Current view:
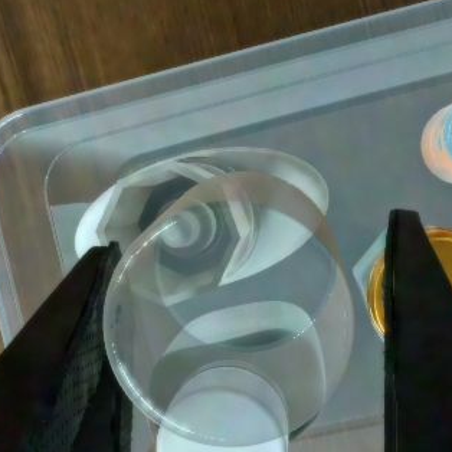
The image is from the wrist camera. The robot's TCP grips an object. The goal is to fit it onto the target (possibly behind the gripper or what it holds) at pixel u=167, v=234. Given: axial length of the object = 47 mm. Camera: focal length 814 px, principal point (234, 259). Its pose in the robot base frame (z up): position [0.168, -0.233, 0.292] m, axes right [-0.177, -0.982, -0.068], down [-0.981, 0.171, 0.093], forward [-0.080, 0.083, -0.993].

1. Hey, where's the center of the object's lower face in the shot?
(244, 263)

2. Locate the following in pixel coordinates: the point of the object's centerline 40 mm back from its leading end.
(230, 317)

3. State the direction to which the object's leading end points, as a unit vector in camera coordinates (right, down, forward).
[0.06, -0.16, 0.99]

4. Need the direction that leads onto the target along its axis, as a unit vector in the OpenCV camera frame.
[0.07, -0.09, 0.99]

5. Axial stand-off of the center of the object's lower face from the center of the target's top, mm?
Unclear when looking along the axis: probably 0 to 10 mm. A look from the side would help.

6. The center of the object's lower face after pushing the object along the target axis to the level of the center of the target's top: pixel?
(246, 260)

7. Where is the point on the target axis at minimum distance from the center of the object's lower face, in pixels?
(163, 236)

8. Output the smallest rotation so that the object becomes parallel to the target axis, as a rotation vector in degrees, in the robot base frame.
[0, 4, 0]

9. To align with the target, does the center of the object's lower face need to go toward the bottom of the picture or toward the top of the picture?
Up

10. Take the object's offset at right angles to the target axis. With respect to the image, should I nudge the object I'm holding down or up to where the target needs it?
up

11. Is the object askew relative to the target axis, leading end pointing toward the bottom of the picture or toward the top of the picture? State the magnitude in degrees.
Up, 4°

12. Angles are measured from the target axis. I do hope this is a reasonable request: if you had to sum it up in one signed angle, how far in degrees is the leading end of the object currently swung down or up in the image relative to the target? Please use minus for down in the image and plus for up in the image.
+4°

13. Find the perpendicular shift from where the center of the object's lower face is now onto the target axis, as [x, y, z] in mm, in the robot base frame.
[7.0, 13.1, 0.0]

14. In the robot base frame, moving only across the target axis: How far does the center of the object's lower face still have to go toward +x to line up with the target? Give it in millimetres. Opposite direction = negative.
7.0

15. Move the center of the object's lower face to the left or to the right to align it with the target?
Left

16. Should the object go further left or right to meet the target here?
left
